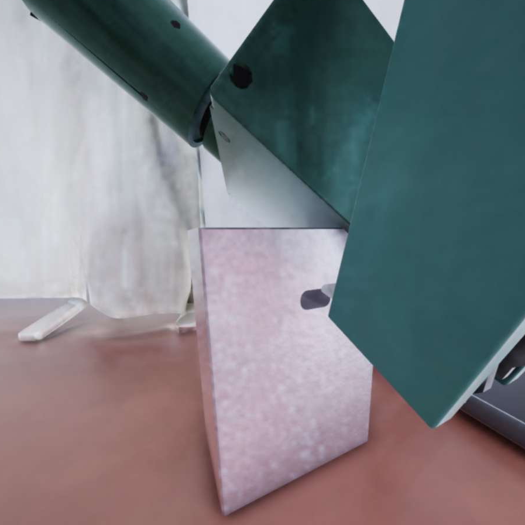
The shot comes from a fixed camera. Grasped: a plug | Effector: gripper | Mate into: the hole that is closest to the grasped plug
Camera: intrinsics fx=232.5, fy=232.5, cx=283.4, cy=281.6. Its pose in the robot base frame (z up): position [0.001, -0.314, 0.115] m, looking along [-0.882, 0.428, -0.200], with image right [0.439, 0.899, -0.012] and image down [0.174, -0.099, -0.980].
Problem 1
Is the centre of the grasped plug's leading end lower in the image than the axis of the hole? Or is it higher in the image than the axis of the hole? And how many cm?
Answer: higher, 0.5 cm
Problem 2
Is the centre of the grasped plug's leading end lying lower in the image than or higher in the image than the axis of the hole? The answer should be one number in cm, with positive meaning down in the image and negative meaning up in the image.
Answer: -0.5
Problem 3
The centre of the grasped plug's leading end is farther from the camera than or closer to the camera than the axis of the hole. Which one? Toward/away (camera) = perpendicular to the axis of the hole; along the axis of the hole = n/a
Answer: closer
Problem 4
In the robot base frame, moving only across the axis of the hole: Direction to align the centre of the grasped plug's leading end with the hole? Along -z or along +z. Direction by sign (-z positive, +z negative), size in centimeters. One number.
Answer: 0.6
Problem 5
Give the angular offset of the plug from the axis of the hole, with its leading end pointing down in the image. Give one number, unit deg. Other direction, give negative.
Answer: -11
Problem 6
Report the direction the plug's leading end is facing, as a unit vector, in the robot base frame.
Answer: [-0.98, 0.00, 0.21]
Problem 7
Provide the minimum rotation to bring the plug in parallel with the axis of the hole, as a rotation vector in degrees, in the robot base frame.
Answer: [0, -12, 0]
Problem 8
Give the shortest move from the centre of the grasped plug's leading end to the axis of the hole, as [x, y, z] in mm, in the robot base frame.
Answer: [0.0, 1.7, -6.3]
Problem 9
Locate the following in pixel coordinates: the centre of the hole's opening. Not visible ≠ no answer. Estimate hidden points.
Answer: [316, 298]
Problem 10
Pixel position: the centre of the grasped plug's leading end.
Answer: [333, 286]
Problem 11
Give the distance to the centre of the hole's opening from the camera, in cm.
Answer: 7.7 cm
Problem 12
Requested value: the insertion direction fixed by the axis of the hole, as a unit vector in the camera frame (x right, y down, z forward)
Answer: [-0.44, -0.17, 0.88]
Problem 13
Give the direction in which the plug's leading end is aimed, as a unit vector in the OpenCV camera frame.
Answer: [-0.43, -0.38, 0.82]
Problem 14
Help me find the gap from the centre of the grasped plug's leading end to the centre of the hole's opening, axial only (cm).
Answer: 1.1 cm
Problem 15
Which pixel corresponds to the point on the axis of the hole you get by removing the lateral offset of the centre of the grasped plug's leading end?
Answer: [337, 307]
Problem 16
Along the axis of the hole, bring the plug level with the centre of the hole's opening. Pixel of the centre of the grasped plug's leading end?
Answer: [311, 280]
